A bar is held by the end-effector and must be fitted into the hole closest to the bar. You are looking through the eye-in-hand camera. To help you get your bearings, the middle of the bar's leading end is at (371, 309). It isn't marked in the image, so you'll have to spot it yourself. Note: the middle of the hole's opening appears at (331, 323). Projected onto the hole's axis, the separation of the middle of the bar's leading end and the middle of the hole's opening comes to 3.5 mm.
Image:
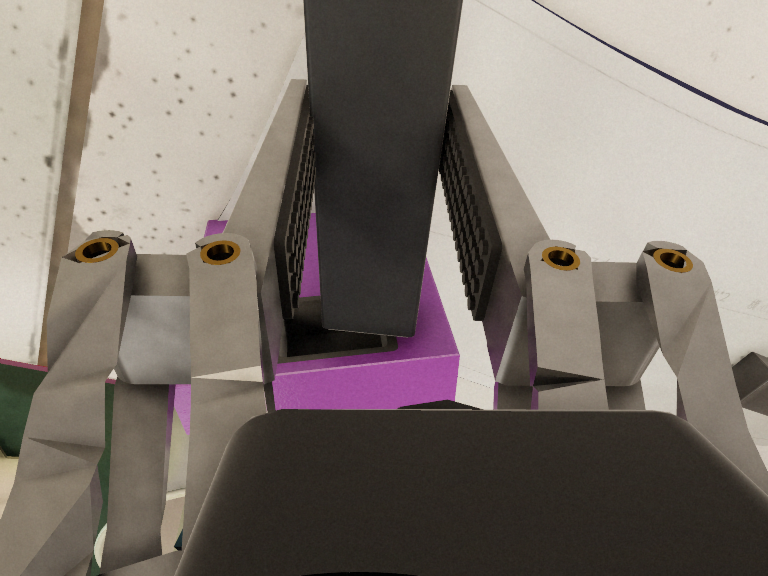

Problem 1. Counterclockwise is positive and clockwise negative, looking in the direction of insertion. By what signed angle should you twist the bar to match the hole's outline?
+13°
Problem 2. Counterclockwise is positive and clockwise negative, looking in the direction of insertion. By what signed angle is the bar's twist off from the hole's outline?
-13°
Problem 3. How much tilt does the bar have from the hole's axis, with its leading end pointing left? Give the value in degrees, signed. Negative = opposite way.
3
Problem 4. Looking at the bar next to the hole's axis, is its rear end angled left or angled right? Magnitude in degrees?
Right, 3°
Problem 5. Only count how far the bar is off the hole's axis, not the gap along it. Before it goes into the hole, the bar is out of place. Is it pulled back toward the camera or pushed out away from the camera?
Pushed out
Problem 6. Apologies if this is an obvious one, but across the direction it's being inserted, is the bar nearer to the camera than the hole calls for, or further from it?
further
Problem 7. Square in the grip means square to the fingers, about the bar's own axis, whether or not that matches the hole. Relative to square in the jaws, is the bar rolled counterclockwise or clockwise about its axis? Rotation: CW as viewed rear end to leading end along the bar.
Clockwise
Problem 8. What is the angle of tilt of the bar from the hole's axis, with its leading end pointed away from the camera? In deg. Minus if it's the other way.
7
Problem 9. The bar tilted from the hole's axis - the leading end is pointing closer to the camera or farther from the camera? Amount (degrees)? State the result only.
Farther, 7°
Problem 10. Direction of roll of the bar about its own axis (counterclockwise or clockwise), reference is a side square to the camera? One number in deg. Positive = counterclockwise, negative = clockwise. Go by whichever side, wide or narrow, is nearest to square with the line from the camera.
-4
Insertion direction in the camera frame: [0.02, 0.77, 0.63]
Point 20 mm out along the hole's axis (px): (327, 283)
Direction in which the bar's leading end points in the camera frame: [-0.05, 0.70, 0.71]
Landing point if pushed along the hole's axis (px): (371, 316)
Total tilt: 7°
